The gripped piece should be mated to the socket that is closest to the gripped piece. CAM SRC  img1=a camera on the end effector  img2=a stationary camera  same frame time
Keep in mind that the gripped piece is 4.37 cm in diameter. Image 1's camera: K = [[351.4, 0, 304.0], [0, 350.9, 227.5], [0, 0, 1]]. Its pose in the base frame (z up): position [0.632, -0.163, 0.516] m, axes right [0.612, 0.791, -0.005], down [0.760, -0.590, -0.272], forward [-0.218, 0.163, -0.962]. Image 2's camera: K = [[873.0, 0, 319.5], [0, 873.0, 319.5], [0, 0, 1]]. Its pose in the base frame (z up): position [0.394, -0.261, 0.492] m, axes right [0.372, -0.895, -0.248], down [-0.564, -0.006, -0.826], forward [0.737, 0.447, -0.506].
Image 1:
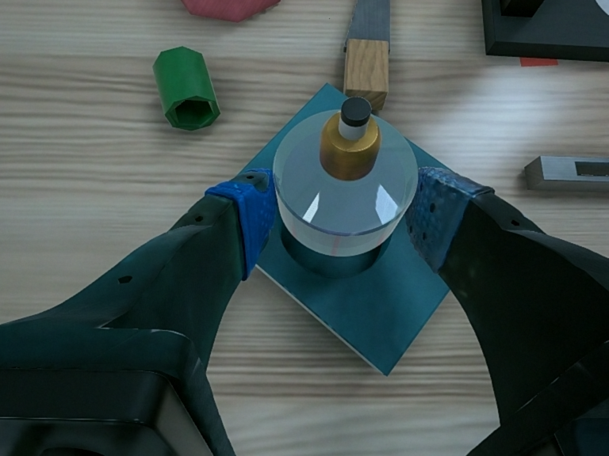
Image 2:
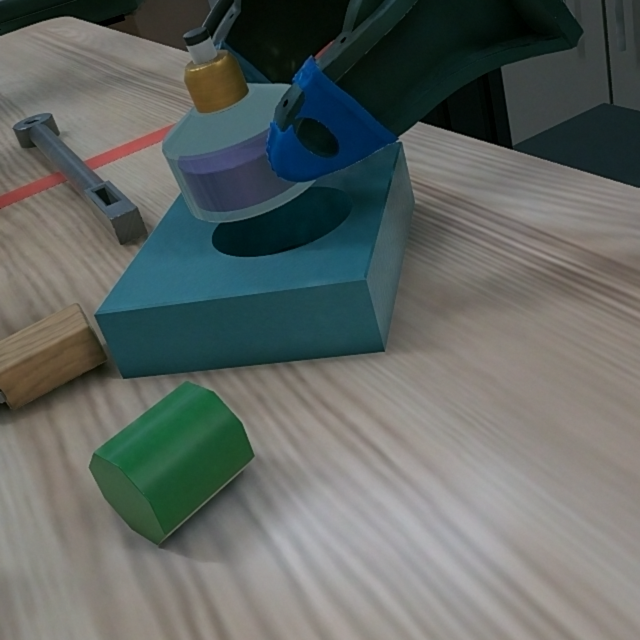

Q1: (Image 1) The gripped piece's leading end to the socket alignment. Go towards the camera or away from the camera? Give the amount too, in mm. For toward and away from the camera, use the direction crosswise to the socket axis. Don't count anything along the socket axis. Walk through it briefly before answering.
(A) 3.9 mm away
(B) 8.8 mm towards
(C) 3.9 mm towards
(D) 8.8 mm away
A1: Image 1: bottom at x=339, y=198, socket at x=335, y=219
Image 2: bottom at x=257, y=183, socket at x=281, y=219
Let g be the gap along the axis, d the offset away from image 1's camera, and s the offset to the right in image 1
s ≈ -0.5 mm
In image 1 it looks 7.8 mm out along the axis: 0.3 g + 0.95 d + 0.01 s = 7.8
In image 2 it looks 12.3 mm out along the axis: 0.92 g - 0.03 d + 0.4 s = 12.3
Solving: g = 13.7 mm, d = 3.9 mm
Answer: C
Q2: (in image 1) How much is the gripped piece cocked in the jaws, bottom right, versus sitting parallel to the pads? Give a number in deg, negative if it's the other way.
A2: 0
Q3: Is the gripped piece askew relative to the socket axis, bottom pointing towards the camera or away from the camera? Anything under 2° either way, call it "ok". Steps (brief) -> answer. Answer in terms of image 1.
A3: If it were straight, the gripped piece would be seen about 21° from end-on
It's seen about 26° from end-on
Its top leans 26 - 21 = 5° away from the camera, so its bottom points towards the camera
Answer: Towards
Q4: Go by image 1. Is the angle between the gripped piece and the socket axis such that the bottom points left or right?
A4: Right
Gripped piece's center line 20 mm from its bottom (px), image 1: x=344, y=169
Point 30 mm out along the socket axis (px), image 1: x=343, y=191
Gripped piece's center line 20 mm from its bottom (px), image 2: x=233, y=124
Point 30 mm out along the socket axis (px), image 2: x=253, y=129
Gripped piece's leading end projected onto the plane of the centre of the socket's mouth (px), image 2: x=270, y=224
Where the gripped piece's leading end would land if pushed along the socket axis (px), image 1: x=336, y=210
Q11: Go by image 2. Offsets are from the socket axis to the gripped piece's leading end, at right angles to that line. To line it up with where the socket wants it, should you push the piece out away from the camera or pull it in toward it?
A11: Push out
